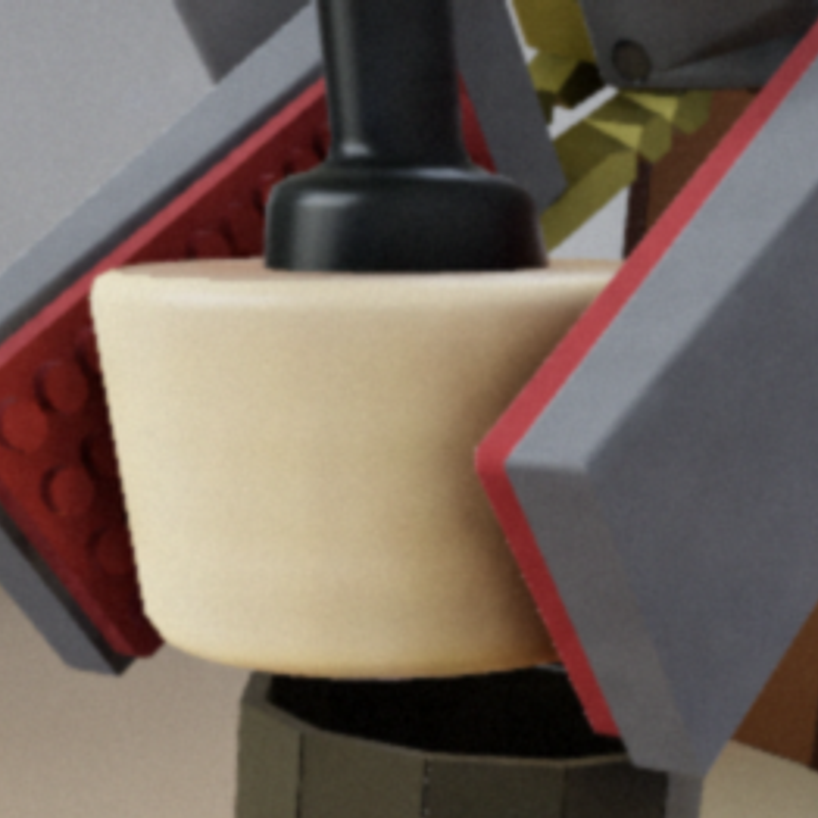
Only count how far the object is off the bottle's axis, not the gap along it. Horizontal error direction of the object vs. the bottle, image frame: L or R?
L
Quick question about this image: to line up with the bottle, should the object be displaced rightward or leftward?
It should be displaced rightward.
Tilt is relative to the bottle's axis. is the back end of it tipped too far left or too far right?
left
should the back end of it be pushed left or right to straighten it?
right
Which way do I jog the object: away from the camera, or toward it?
toward
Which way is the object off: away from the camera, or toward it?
away
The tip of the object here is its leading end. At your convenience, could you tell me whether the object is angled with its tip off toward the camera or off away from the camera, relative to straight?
Away
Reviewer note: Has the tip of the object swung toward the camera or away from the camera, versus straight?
The tip has swung 6° away from the camera.
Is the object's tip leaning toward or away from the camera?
It's leaning away from the camera.
